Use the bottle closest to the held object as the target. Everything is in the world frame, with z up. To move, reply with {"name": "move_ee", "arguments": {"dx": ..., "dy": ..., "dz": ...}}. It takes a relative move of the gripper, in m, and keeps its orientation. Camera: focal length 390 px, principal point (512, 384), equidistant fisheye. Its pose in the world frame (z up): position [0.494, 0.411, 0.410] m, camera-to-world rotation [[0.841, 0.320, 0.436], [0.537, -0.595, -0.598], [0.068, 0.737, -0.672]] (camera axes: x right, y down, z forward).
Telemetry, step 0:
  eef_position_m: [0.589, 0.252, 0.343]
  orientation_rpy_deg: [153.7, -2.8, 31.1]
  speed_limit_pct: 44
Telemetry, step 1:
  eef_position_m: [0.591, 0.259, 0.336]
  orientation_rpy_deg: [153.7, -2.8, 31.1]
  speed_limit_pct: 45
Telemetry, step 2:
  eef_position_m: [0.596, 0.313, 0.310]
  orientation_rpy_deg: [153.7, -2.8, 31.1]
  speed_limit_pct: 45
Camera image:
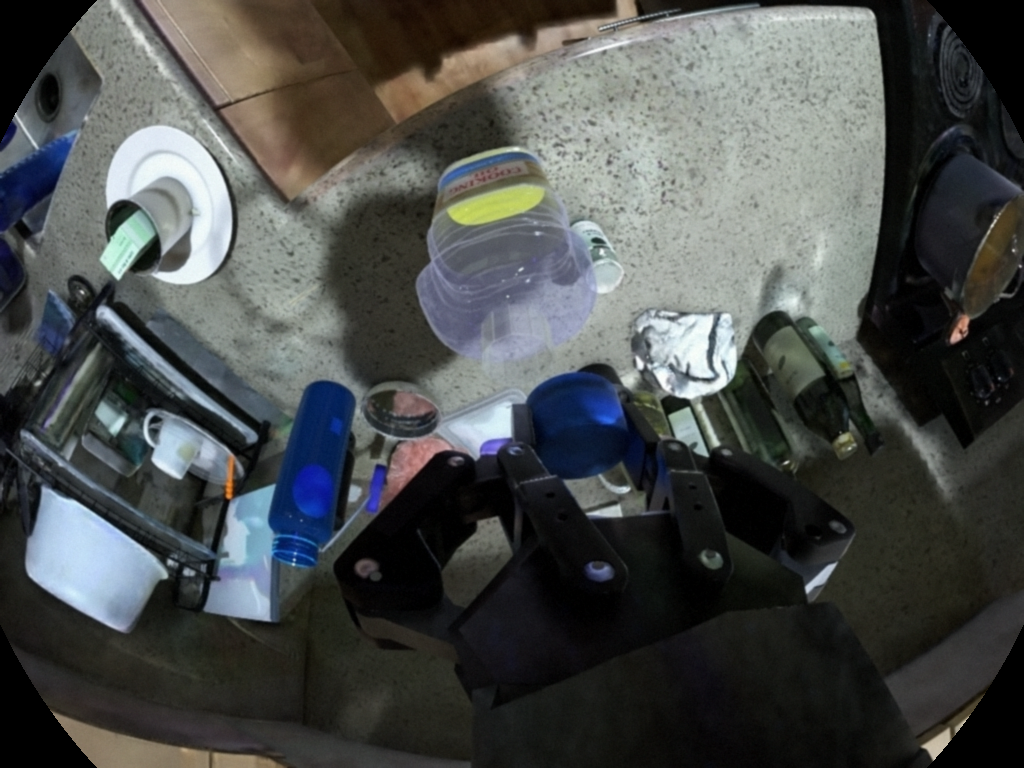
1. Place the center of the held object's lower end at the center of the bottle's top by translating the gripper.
{"name": "move_ee", "arguments": {"dx": -0.018, "dy": -0.011, "dz": -0.028}}
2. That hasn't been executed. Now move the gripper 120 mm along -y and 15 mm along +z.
{"name": "move_ee", "arguments": {"dx": 0.000, "dy": -0.120, "dz": 0.015}}
